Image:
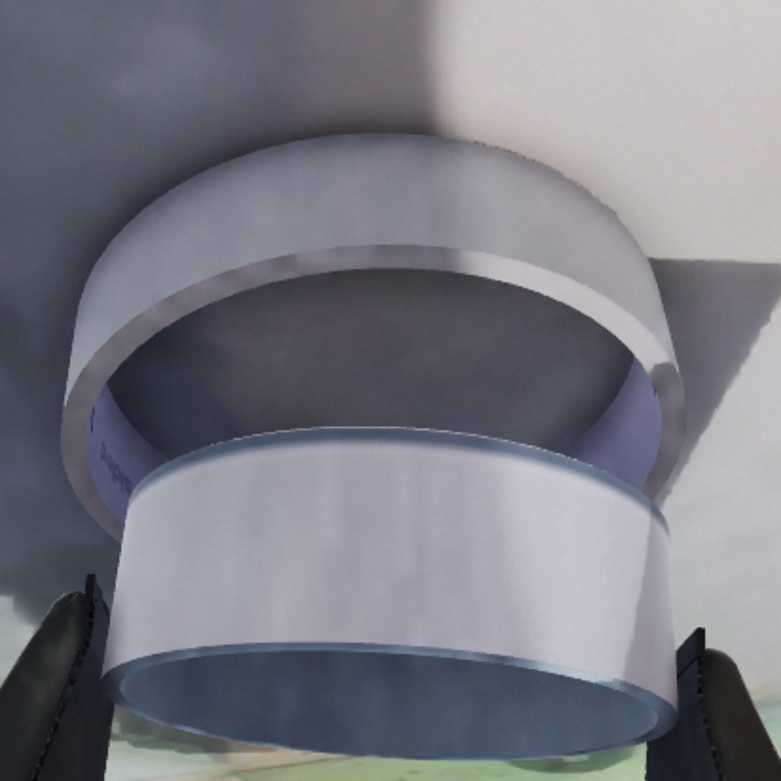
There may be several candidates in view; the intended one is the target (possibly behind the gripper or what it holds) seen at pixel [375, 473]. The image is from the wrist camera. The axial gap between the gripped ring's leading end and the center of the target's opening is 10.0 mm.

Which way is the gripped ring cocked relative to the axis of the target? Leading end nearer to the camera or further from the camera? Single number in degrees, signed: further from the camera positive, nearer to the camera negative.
-10

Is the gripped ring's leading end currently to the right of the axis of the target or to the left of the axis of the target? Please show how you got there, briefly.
Leading end at [396, 542], target at [375, 473]
Gap along the axis ≈ 10.0 mm
Pushed straight in, it lands at [391, 470]
Its miss has a component of 16.2 px to the right
Scale that way ≈ 8.36 px/mm
Offset = 16.2 / 8.36 = 1.9 mm
Answer: Right

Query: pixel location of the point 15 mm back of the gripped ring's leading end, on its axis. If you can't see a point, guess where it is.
[389, 671]

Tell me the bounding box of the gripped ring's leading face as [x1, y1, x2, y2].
[128, 424, 668, 615]

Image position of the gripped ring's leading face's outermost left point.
[136, 530]

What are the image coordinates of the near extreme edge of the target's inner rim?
[361, 268]

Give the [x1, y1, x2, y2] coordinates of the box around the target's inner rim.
[86, 270, 659, 602]

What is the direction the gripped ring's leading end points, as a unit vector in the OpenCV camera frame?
[0.06, -0.93, 0.37]

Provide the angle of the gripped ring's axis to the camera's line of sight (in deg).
70

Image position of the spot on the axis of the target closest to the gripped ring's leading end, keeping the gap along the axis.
[379, 545]
